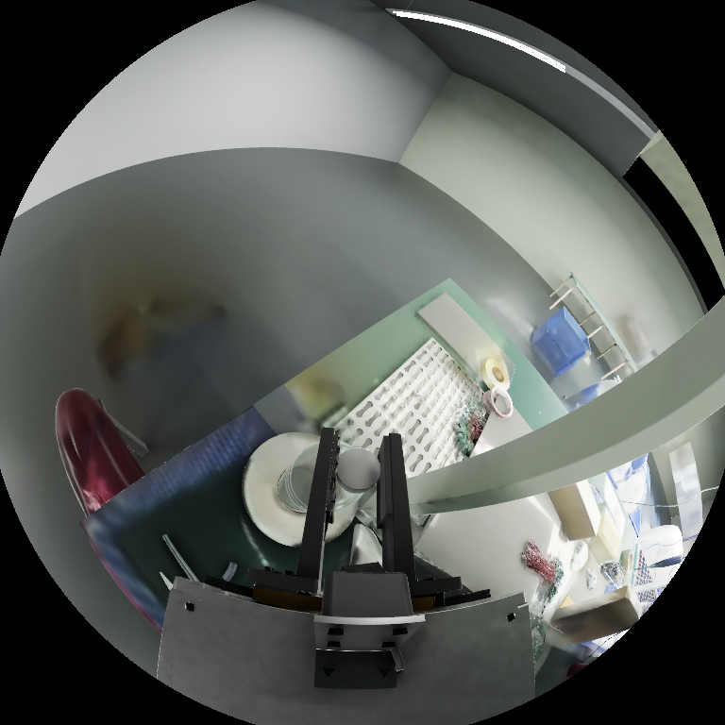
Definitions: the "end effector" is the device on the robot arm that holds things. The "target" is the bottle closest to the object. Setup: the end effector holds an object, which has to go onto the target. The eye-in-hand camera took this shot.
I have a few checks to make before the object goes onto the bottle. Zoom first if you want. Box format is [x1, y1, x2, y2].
[300, 420, 400, 520]
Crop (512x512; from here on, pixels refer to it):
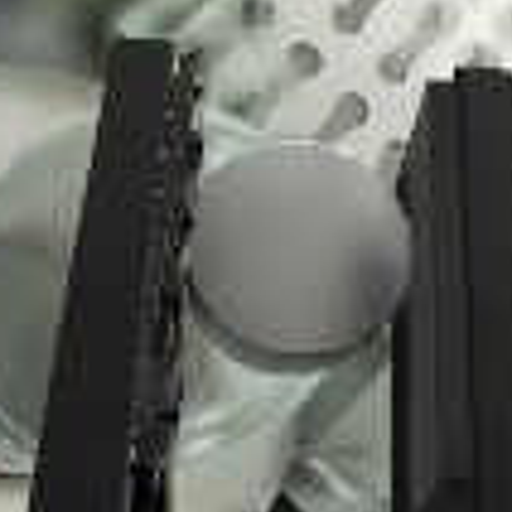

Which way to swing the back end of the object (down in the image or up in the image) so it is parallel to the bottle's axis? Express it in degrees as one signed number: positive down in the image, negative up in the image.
+10

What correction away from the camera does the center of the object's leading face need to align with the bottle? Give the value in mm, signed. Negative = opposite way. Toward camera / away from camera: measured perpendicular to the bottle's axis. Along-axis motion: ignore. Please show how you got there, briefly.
Leading end at [288, 274], bottle at [293, 217]
Gap along the axis ≈ 7.2 mm
Pushed straight on, it lands at [266, 282]
Its miss has a component of 52.4 px closer to the camera
Scale that way ≈ 7.48 px/mm
Offset = 52.4 / 7.48 = 7.0 mm
=> +7.0

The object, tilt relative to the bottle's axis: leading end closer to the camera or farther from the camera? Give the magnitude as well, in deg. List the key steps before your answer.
Leading end at [288, 274]
10 mm back along its center line: [296, 254]
If it were straight, that would be at [321, 260]
The difference has a component of 18.4 px closer to the camera
At about 8.3 px/mm, that's 18.4 / 8.3 = 2.2 mm
Its back end leans asin(2.2 / 10) = 13° that way, so its leading end points farther from the camera
=> 13 deg farther
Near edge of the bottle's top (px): [216, 251]
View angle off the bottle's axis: 25 deg
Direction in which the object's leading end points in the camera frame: [-0.11, 0.60, 0.79]
